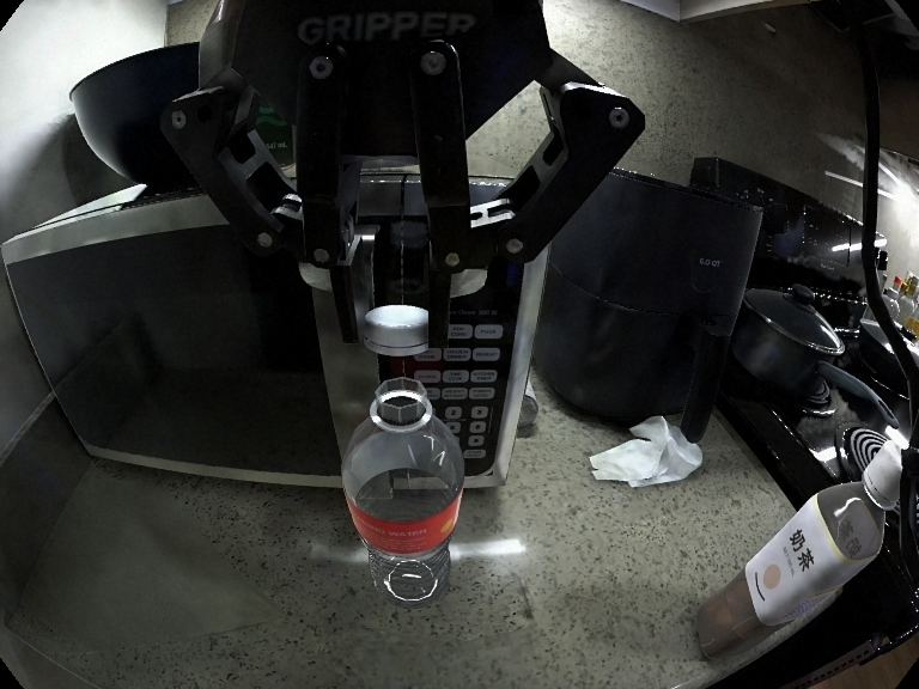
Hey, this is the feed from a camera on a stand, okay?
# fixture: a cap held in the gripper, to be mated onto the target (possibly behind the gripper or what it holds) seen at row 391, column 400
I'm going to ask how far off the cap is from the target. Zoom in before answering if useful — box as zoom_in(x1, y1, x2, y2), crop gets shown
zoom_in(330, 300, 480, 450)
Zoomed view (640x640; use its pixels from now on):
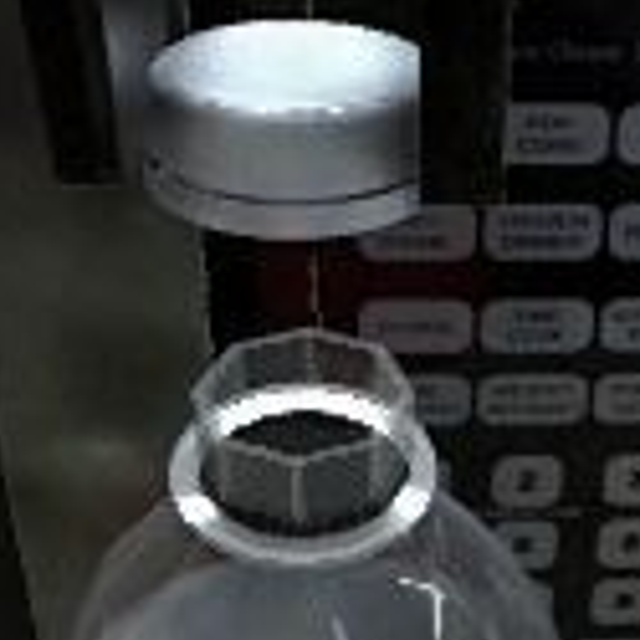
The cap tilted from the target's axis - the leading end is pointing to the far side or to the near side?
Near side
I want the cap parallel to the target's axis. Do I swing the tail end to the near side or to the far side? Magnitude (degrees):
Near side, 8°
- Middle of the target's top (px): (302, 392)
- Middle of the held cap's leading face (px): (293, 178)
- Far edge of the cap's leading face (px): (291, 124)
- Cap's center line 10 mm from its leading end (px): (292, 78)
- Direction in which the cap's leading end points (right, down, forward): [-0.05, 0.92, 0.40]
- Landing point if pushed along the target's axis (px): (300, 393)
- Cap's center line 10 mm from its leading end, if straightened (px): (290, 84)
